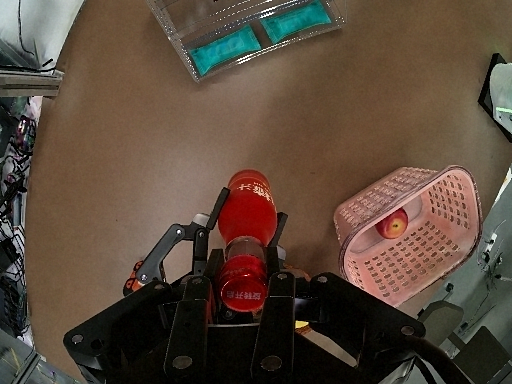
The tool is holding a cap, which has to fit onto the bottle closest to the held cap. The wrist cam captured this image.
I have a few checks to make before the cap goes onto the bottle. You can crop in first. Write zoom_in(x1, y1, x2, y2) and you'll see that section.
zoom_in(190, 210, 290, 310)
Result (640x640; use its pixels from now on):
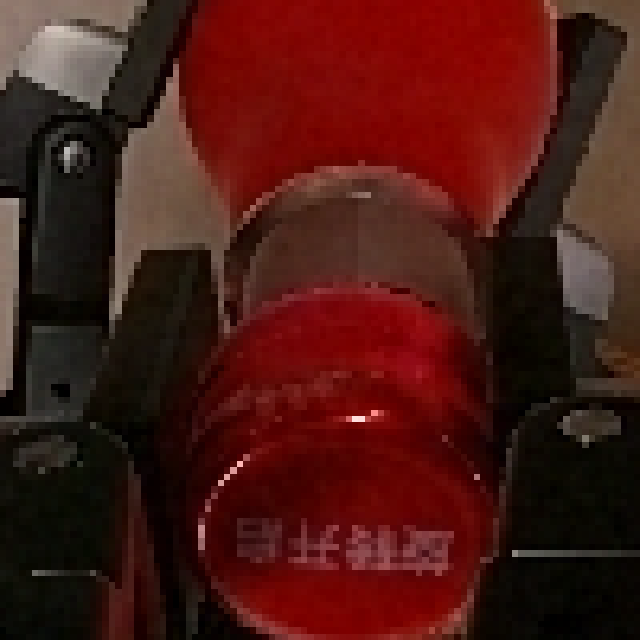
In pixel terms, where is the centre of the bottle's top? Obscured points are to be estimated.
(355, 385)
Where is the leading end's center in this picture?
(349, 413)
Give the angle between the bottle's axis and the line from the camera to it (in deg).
34
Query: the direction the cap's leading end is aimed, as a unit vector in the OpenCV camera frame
[-0.01, -0.29, 0.96]
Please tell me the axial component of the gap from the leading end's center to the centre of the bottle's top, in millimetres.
7.2
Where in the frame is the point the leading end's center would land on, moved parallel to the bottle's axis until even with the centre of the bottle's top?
(350, 370)
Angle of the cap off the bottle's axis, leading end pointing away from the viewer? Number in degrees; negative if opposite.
0
